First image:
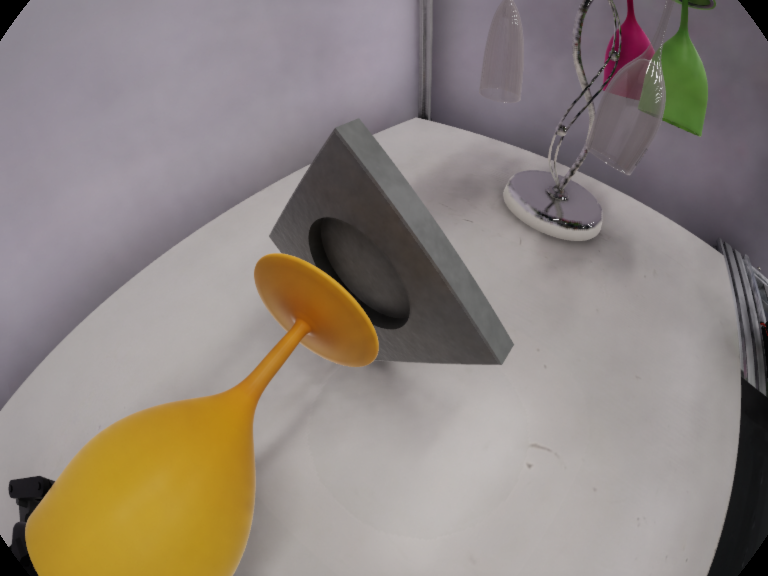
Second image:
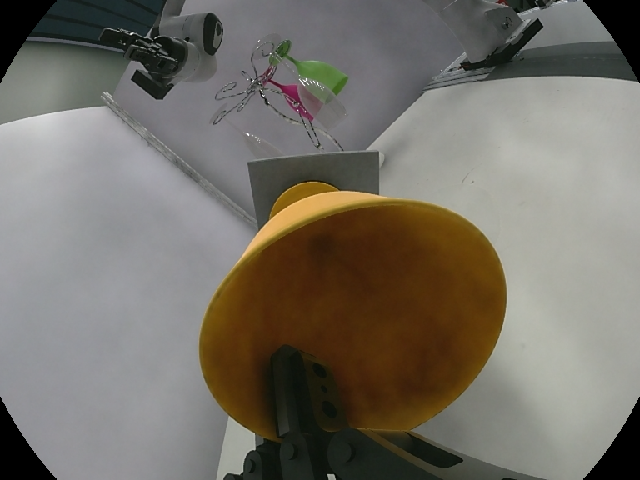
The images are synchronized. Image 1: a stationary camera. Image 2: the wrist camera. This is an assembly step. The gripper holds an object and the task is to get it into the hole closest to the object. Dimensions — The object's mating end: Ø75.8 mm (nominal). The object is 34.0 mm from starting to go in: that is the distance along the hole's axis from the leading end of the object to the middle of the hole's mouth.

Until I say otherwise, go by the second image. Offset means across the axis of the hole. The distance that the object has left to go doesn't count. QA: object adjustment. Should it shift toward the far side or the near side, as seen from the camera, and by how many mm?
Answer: Far side, 6 mm
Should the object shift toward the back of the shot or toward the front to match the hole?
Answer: Toward the back
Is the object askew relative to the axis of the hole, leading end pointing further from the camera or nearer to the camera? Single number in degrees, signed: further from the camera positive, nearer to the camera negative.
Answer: 11
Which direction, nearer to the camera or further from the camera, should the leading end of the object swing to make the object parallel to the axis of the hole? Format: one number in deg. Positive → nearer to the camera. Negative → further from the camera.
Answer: 11
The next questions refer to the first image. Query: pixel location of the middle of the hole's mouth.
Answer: (354, 277)
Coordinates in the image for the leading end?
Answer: (312, 314)
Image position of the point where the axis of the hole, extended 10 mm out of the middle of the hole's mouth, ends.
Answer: (342, 288)
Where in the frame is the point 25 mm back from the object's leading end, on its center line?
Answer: (282, 350)
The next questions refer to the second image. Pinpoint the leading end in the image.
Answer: (312, 225)
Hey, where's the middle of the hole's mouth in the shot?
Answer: (313, 217)
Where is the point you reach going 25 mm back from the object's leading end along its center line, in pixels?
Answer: (315, 232)
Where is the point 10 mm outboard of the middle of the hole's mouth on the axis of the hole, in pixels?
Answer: (313, 221)
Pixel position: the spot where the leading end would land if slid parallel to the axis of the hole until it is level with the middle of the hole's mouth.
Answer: (313, 212)
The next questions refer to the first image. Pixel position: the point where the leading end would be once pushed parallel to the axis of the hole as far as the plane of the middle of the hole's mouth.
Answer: (358, 274)
